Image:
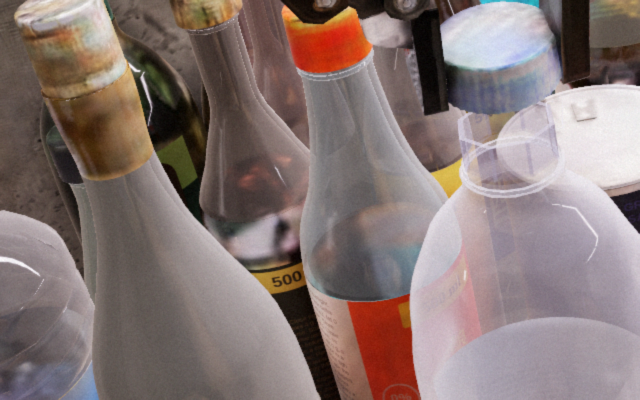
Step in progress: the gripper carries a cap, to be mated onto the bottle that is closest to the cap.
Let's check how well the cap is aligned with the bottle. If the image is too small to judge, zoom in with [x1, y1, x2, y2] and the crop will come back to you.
[380, 0, 570, 190]
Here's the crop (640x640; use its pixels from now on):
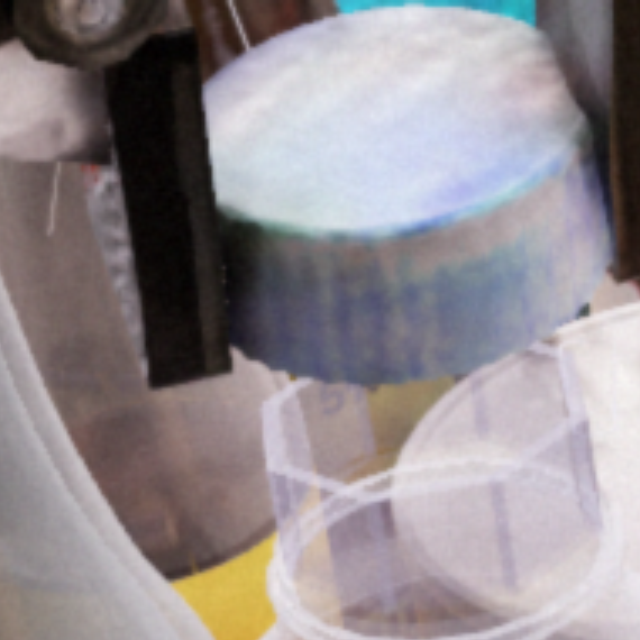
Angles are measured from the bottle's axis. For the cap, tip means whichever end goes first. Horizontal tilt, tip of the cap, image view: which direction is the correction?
Right
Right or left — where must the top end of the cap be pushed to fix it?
It must be pushed to the left.
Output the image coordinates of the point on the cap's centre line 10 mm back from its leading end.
(389,157)
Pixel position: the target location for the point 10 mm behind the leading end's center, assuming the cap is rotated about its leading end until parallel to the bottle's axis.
(383,150)
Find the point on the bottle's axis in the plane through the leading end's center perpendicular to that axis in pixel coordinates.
(397,263)
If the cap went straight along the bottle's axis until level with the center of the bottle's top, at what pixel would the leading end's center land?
(425,409)
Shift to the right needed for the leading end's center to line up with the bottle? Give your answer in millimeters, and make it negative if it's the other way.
0
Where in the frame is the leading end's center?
(401,262)
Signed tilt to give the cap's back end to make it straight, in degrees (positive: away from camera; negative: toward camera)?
+7°
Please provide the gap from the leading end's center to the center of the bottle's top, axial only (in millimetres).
14
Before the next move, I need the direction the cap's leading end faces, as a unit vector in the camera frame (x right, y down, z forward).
[0.20, 0.74, 0.64]
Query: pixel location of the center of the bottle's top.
(421,410)
